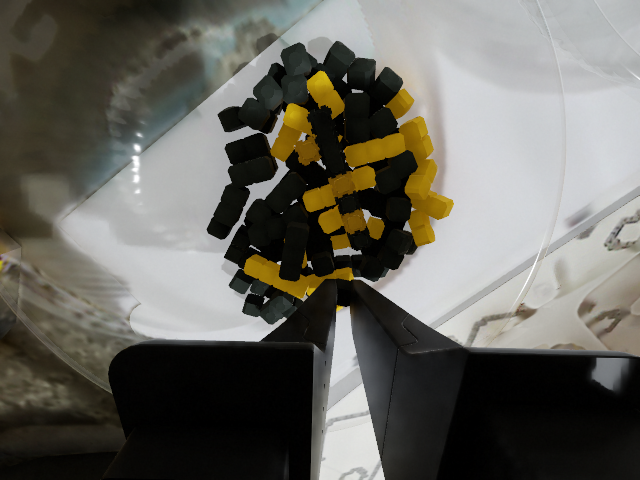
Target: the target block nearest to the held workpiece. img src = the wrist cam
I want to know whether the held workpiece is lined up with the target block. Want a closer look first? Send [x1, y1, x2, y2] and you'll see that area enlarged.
[290, 220, 400, 330]
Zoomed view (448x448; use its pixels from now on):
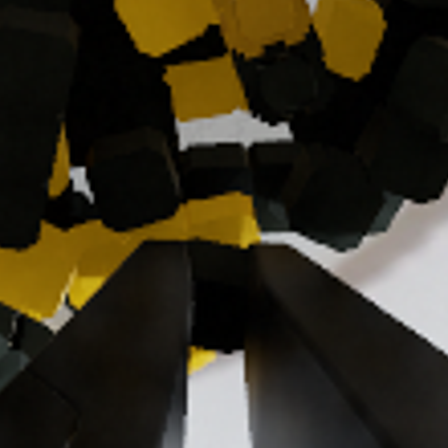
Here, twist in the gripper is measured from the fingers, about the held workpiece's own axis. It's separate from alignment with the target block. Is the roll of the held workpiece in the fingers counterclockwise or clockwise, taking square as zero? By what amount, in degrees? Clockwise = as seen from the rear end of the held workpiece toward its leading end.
clockwise, 13°
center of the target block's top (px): x=163, y=267
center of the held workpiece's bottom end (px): x=210, y=275
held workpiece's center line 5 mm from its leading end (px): x=213, y=307
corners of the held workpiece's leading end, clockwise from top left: x=181, y=234, x=262, y=251, x=237, y=314, x=159, y=298
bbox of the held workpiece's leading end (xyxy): [159, 234, 262, 314]
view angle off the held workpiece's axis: 39°
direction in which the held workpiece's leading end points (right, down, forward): [0.01, -0.48, 0.88]
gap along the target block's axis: 3.3 mm
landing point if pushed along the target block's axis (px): x=207, y=259
